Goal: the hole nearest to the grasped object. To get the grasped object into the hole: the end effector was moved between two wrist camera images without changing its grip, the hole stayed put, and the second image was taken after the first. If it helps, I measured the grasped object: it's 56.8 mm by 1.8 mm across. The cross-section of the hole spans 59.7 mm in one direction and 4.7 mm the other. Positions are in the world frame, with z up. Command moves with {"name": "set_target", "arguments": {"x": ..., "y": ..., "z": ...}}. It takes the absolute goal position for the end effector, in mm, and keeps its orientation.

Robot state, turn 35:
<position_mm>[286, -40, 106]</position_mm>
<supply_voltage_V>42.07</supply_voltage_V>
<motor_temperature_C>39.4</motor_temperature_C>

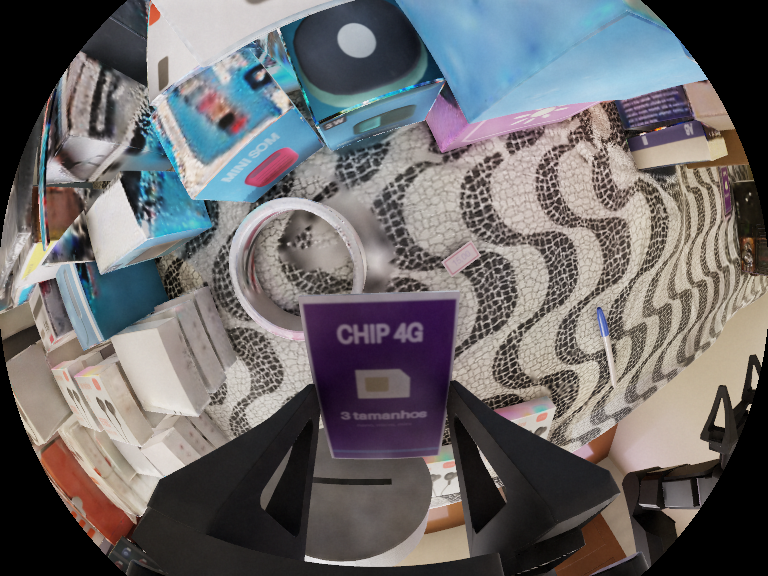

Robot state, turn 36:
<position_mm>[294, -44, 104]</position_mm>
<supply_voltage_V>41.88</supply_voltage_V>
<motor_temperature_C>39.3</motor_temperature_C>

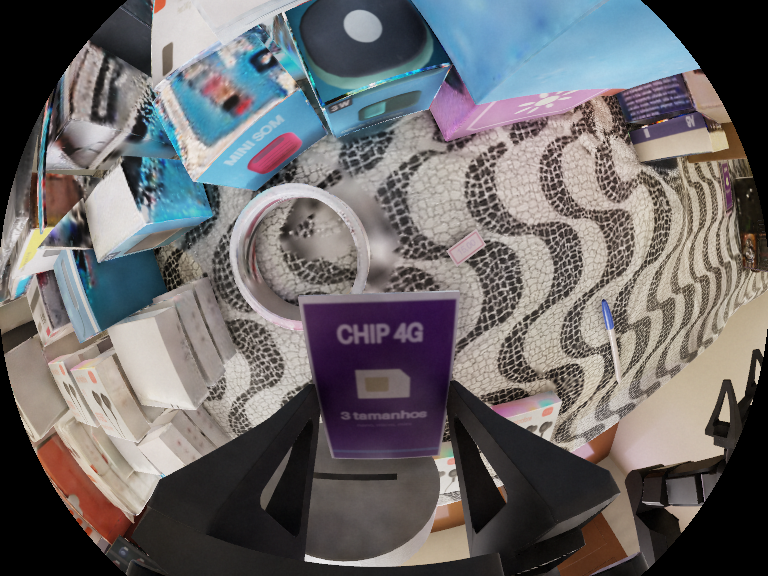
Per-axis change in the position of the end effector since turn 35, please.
[8, -4, -2]
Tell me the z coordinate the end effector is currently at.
104 mm
